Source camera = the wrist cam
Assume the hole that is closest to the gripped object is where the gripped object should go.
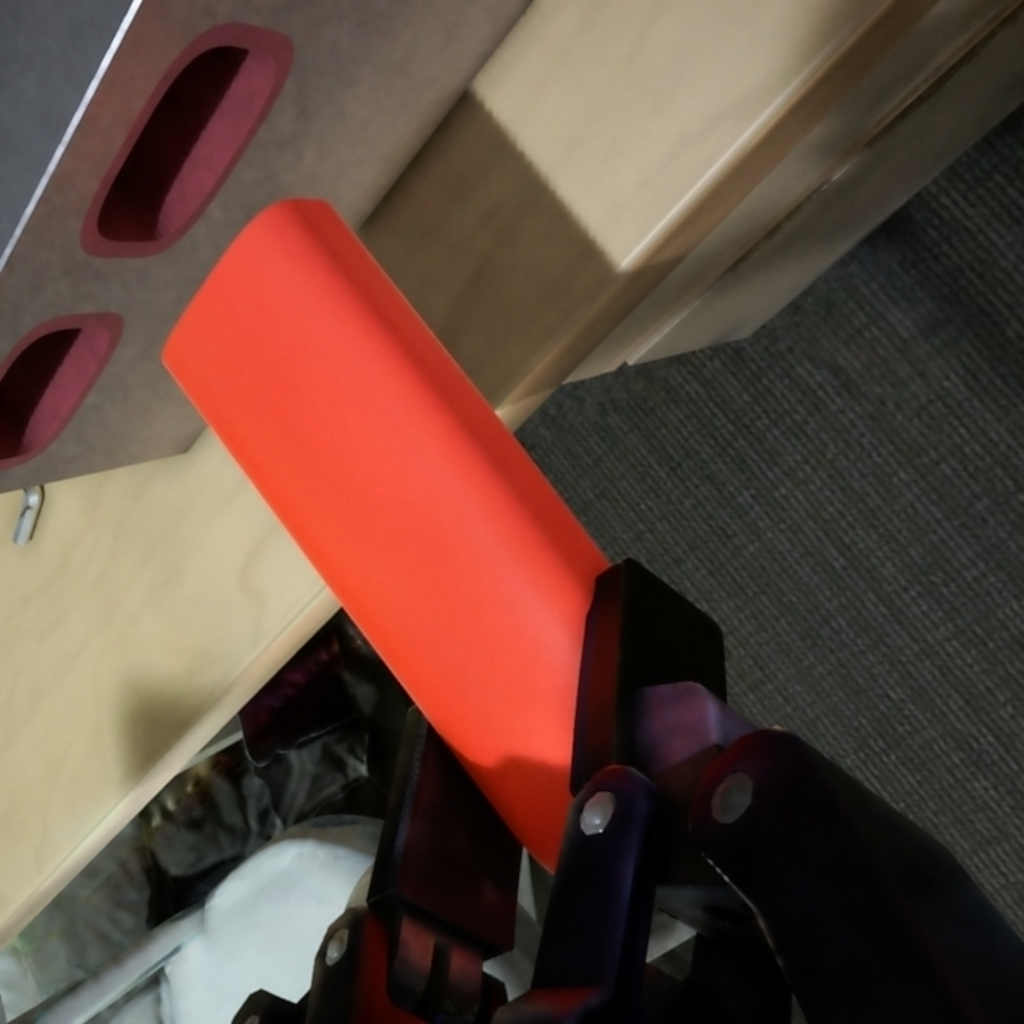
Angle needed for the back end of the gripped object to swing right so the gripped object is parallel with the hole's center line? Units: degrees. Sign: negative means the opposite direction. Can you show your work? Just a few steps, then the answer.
Leading end at (244, 285)
50 mm back along its center line: (422, 522)
If it were straight, that would be at (418, 524)
The difference has a component of 4.8 px right
At about 6.31 px/mm, that's 4.8 / 6.31 = 0.8 mm
Its back end leans asin(0.8 / 50) = 1° that way, so its leading end points left
So: -1
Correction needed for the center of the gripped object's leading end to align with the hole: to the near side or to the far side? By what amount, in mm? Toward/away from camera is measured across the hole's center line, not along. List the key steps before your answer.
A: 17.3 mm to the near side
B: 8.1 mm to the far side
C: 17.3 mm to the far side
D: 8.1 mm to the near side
Leading end at (244, 285), hole at (185, 151)
Gap along the axis ≈ 20.6 mm
Pushed straight in, it lands at (176, 193)
Its miss has a component of 29.8 px to the far side
Scale that way ≈ 3.69 px/mm
Offset = 29.8 / 3.69 = 8.1 mm
So: D
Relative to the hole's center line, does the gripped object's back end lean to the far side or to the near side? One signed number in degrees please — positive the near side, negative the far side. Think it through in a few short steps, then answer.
Leading end at (244, 285)
50 mm back along its center line: (422, 522)
If it were straight, that would be at (418, 524)
The difference has a component of 0.6 px to the far side
At about 1.21 px/mm, that's 0.6 / 1.21 = 0.5 mm
Its back end leans asin(0.5 / 50) = 1° that way, so its leading end points to the near side
So: -1
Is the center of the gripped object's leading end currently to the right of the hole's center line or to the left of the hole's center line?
left
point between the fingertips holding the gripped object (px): (558, 660)
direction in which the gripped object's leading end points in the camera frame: [-0.61, -0.78, 0.14]
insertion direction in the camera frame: [-0.59, -0.79, 0.15]
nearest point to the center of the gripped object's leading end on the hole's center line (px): (255, 247)
